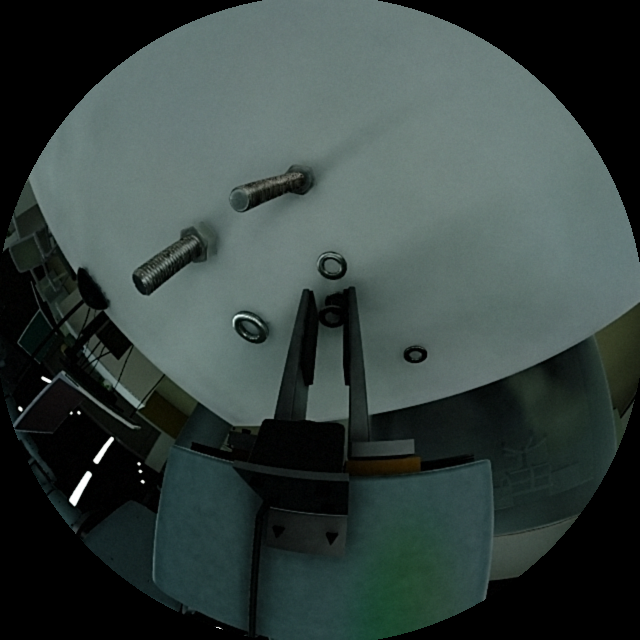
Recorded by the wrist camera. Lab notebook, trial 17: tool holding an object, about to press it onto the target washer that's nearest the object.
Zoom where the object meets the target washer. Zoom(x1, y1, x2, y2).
zoom(280, 240, 380, 340)
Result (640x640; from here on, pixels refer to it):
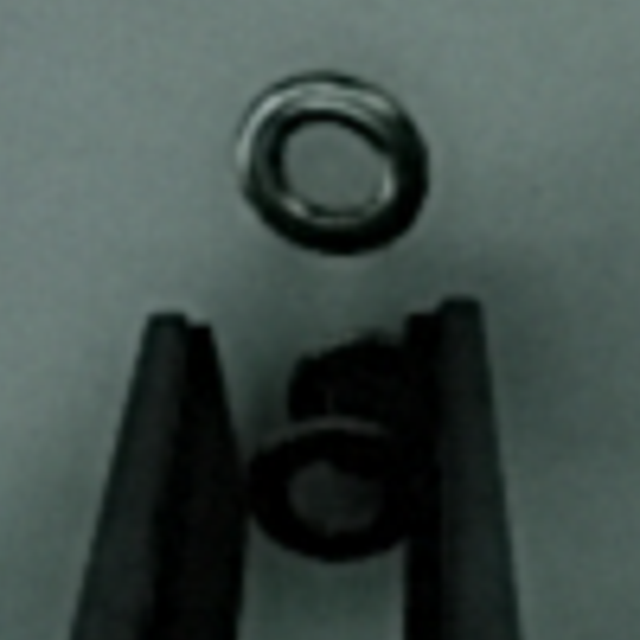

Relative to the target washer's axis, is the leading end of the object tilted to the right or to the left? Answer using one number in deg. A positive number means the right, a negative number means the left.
-11

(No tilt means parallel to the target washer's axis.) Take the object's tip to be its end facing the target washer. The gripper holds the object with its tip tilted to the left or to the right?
The tip is tilted to the left.

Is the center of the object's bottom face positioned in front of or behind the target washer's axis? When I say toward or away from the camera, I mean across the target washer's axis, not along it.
behind
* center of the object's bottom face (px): [335, 486]
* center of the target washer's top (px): [373, 412]
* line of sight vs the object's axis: 41 degrees
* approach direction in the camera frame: [0.28, -0.64, 0.72]
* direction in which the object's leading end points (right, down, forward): [0.09, -0.66, 0.74]
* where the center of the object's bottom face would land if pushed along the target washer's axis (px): [344, 461]
